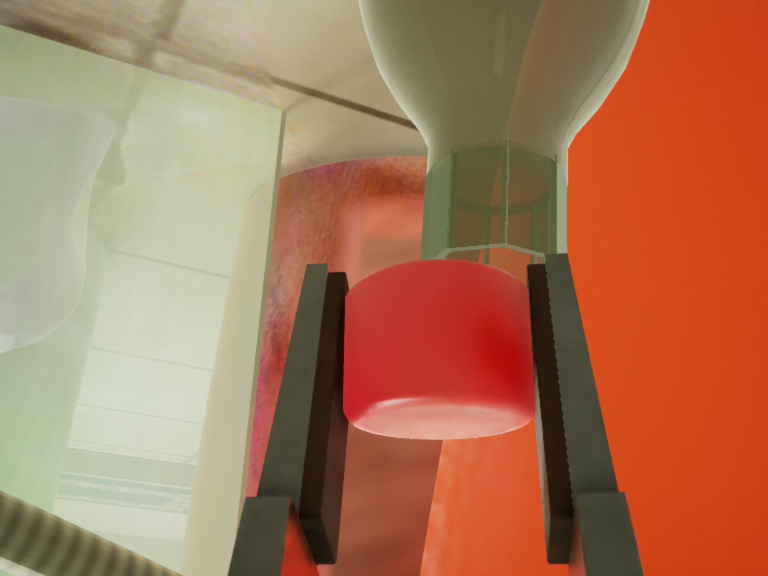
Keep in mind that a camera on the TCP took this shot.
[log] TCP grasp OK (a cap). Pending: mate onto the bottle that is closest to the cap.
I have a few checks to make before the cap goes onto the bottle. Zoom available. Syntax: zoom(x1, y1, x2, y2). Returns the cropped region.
zoom(240, 120, 680, 560)
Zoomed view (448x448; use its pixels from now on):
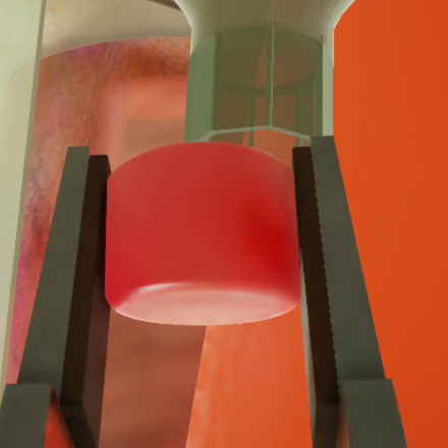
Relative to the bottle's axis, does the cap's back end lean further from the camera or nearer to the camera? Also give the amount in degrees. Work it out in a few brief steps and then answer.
Leading end at (201, 174)
20 mm back along its center line: (203, 291)
If it were straight, that would be at (194, 290)
The difference has a component of 0.3 px further from the camera
At about 1.59 px/mm, that's 0.3 / 1.59 = 0.2 mm
Its back end leans asin(0.2 / 20) = 1° that way, so its leading end points nearer to the camera
Answer: 1° further
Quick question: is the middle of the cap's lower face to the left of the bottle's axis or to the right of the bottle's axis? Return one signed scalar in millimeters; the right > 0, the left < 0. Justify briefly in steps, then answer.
Leading end at (201, 174), bottle at (258, 156)
Gap along the axis ≈ 5.7 mm
Pushed straight on, it lands at (202, 143)
Its miss has a component of 56.1 px to the left
Scale that way ≈ 5.84 px/mm
Offset = 56.1 / 5.84 = 9.6 mm
Answer: -9.6
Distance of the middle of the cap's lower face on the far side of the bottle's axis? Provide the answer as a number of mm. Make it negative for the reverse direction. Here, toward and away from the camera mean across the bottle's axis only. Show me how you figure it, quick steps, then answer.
Leading end at (201, 174), bottle at (258, 156)
Gap along the axis ≈ 5.7 mm
Pushed straight on, it lands at (202, 143)
Its miss has a component of 11.4 px nearer to the camera
Scale that way ≈ 2.32 px/mm
Offset = 11.4 / 2.32 = 4.9 mm
Answer: -4.9
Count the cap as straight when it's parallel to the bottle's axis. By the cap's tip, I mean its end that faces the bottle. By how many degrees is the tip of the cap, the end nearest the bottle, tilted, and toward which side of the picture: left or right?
4° to the left
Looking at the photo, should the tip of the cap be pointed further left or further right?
It should be pointed further right.
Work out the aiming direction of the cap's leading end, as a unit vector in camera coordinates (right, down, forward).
[0.01, -0.93, 0.37]
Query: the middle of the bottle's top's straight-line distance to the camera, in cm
15.7 cm
